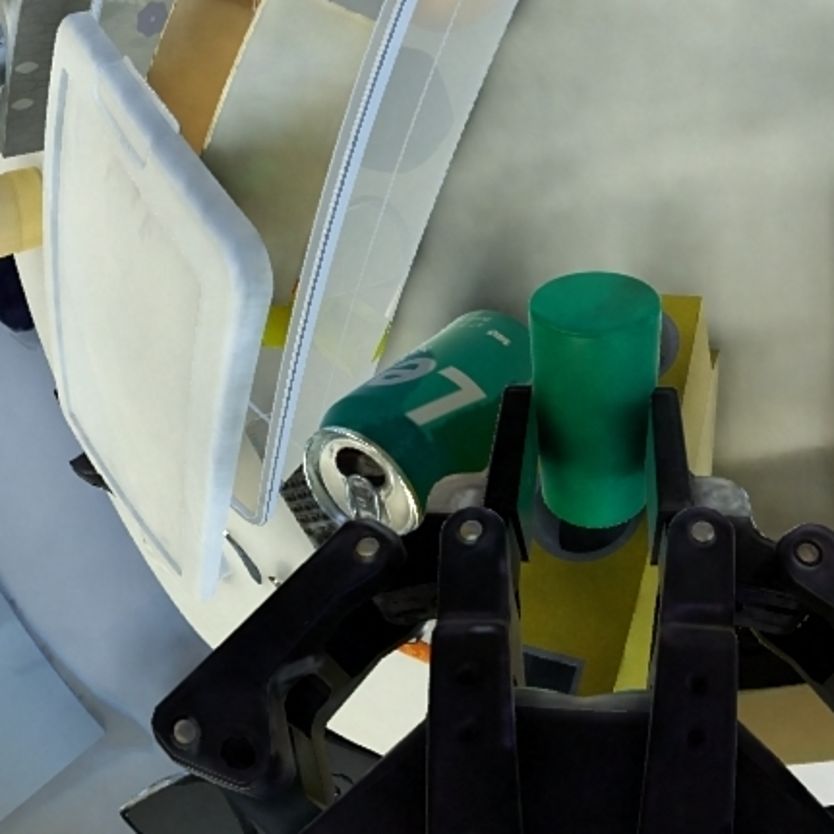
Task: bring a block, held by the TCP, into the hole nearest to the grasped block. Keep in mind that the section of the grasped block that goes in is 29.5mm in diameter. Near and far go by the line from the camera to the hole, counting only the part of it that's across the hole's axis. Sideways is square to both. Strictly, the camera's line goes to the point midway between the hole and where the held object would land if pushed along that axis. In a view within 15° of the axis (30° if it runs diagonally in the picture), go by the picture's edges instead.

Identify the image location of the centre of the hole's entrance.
(583, 503)
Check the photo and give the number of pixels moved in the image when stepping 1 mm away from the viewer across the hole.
3.1
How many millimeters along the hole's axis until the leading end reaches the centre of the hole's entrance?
9.6 mm
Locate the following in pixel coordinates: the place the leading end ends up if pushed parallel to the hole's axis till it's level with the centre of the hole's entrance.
(603, 500)
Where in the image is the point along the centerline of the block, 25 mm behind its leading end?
(595, 420)
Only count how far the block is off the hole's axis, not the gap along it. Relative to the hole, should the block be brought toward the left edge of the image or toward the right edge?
It should be brought toward the left edge.
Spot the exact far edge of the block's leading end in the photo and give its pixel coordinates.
(569, 458)
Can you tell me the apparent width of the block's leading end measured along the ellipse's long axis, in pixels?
108
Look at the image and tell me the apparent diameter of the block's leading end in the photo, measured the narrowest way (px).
76
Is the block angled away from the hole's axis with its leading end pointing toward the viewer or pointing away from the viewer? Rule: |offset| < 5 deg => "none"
Toward
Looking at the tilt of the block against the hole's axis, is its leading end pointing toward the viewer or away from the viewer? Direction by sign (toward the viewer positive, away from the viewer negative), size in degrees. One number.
14
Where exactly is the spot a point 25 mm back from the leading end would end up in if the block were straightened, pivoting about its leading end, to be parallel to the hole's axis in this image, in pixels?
(573, 452)
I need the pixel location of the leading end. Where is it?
(596, 489)
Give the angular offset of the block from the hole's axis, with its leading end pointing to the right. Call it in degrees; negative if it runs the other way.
-21
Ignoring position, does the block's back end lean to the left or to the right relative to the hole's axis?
Right
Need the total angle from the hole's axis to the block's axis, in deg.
25
